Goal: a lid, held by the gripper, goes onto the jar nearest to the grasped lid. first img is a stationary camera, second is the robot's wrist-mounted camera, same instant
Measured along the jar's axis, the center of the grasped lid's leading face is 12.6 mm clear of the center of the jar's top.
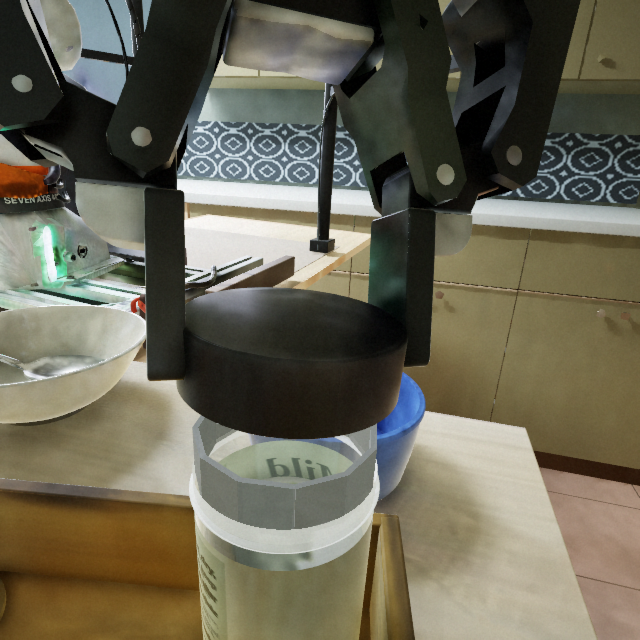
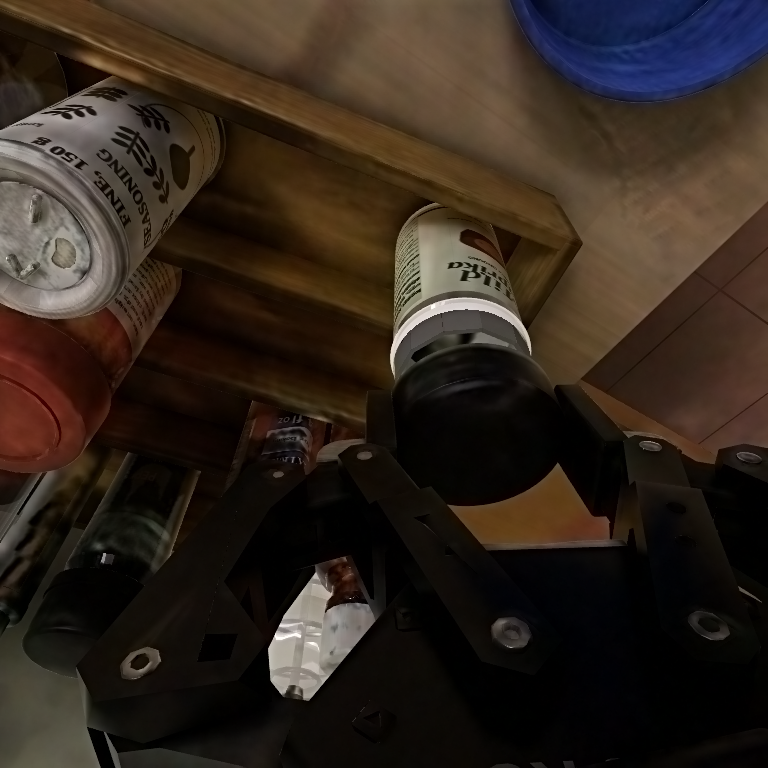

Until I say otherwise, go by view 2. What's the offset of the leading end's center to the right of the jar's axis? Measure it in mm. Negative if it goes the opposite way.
0.4

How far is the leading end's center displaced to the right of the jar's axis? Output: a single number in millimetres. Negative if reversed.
0.4

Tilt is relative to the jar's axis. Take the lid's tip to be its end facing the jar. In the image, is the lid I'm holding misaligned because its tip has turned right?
No

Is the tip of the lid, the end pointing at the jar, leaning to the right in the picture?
No

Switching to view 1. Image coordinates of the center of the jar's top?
(287, 423)

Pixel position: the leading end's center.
(289, 377)

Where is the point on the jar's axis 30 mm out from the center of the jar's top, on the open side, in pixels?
(290, 309)

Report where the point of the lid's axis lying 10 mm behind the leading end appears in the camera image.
(293, 338)

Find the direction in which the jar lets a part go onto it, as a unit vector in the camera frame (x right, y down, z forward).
[-0.05, 0.94, 0.34]

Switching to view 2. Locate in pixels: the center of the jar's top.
(464, 387)

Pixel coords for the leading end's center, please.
(469, 412)

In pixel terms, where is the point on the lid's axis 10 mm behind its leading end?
(474, 434)

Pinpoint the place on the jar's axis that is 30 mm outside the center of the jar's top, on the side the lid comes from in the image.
(473, 453)

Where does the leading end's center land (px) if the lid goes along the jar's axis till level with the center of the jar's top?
(465, 386)

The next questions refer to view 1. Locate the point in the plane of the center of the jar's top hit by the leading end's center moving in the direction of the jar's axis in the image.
(288, 423)

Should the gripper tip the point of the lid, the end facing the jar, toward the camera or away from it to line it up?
Away from it
